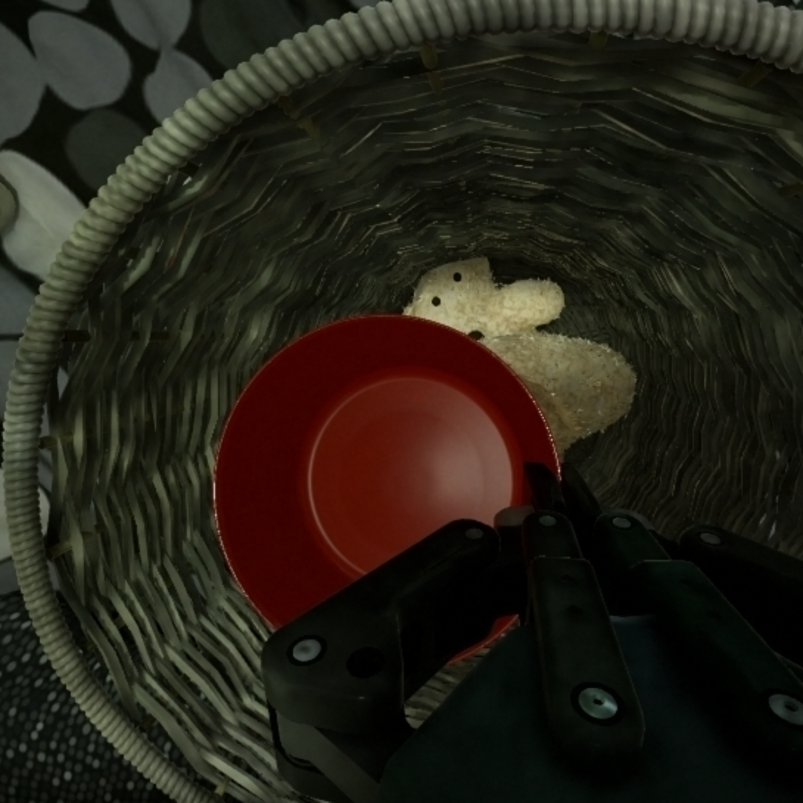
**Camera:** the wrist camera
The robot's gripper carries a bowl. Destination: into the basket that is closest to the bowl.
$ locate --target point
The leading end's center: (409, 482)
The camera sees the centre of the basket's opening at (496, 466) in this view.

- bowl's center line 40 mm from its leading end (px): (383, 492)
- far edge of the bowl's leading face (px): (419, 592)
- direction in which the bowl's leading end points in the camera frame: [0.16, -0.01, 0.99]
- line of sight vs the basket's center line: 21.5°
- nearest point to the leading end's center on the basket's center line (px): (505, 489)
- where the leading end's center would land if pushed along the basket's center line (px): (411, 459)
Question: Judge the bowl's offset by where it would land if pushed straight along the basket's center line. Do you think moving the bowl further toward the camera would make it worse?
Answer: Yes
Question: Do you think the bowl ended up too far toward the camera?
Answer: Yes
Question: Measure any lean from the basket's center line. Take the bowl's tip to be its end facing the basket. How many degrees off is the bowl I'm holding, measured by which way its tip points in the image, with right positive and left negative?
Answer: 7.6°
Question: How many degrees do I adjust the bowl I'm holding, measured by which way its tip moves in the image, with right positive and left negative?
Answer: -7.6°
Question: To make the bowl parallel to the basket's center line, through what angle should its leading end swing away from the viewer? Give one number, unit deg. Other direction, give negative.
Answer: -18.0
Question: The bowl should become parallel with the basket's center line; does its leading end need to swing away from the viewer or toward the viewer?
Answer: toward
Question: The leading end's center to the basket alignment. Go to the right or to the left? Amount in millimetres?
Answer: right, 39.8 mm
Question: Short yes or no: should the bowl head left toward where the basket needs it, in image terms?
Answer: No
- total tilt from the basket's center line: 19.5°
